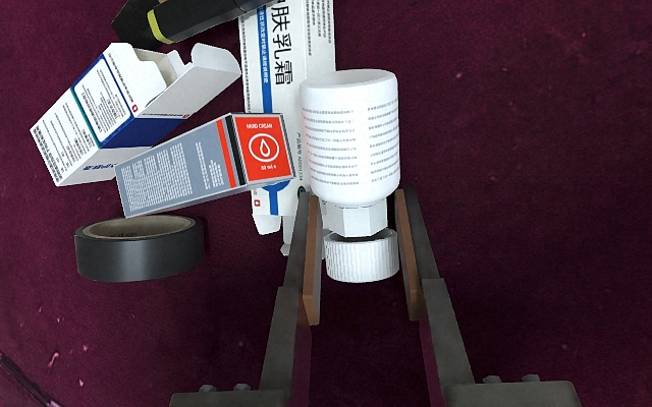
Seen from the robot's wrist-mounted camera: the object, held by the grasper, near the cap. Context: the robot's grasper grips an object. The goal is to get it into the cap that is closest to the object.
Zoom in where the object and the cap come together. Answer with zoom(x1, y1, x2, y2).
zoom(220, 50, 460, 290)
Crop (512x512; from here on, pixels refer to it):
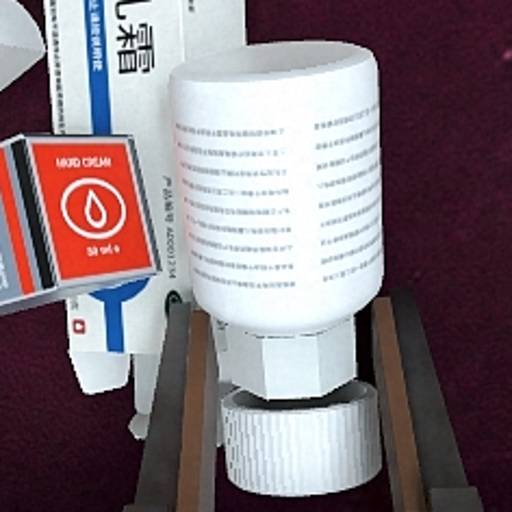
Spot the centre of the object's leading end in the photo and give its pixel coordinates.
(293, 367)
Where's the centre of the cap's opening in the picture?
(298, 393)
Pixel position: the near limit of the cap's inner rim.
(299, 408)
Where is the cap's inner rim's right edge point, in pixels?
(367, 388)
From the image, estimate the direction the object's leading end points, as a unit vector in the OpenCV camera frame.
[0.10, 0.90, 0.42]
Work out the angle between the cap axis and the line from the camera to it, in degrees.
78 degrees
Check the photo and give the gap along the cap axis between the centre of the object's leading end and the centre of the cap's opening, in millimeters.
6 mm
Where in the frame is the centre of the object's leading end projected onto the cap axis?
(296, 363)
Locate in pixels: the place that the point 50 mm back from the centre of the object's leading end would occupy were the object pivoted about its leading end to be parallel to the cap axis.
(271, 87)
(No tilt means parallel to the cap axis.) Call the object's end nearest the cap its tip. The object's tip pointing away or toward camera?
away
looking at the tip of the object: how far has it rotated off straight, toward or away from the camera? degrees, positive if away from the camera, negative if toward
+17°
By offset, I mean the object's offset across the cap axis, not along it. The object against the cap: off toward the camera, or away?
toward the camera
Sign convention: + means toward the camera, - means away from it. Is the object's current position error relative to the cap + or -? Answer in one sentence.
The error is +.
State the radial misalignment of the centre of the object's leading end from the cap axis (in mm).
4 mm
